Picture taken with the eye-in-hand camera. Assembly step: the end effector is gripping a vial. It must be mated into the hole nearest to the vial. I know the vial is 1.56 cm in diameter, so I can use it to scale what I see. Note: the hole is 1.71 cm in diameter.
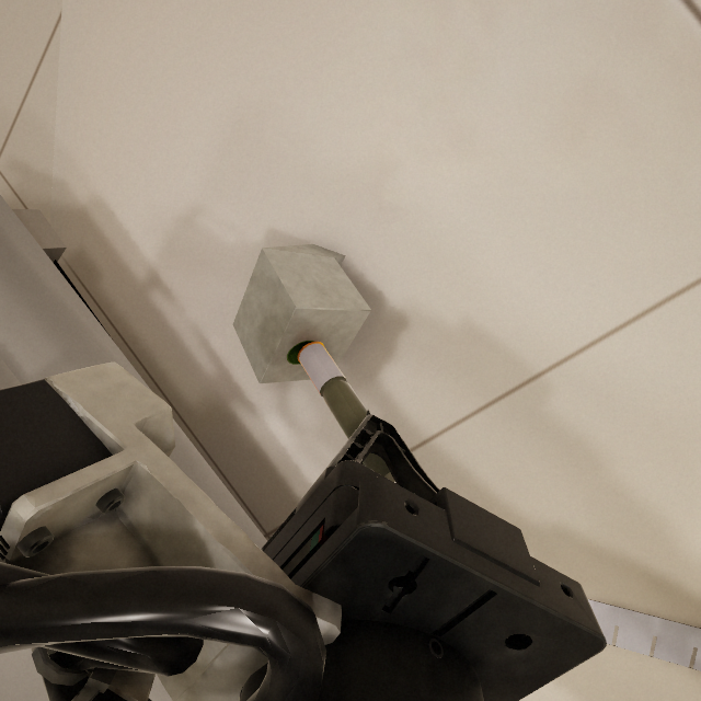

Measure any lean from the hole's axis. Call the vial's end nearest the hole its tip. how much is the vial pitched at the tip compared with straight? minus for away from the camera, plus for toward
-4.0°
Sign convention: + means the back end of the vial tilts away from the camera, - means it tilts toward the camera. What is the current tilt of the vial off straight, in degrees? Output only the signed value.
-4.0
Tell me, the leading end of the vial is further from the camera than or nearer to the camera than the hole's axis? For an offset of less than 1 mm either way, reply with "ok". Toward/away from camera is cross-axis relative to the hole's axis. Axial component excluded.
nearer
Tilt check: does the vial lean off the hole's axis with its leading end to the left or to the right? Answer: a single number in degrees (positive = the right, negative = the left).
-3.0
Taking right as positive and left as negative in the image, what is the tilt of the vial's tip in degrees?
-3.0°
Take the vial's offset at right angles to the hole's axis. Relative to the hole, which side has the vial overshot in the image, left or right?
Right
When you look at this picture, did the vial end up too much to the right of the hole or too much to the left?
right
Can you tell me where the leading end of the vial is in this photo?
[311, 352]
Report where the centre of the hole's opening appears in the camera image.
[303, 352]
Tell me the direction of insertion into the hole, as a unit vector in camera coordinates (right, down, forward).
[-0.45, -0.72, 0.53]
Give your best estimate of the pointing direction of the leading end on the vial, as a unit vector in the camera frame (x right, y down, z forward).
[-0.48, -0.65, 0.59]
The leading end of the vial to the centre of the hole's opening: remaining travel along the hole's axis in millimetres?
4 mm
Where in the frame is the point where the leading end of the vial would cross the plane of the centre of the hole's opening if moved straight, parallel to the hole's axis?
[308, 347]
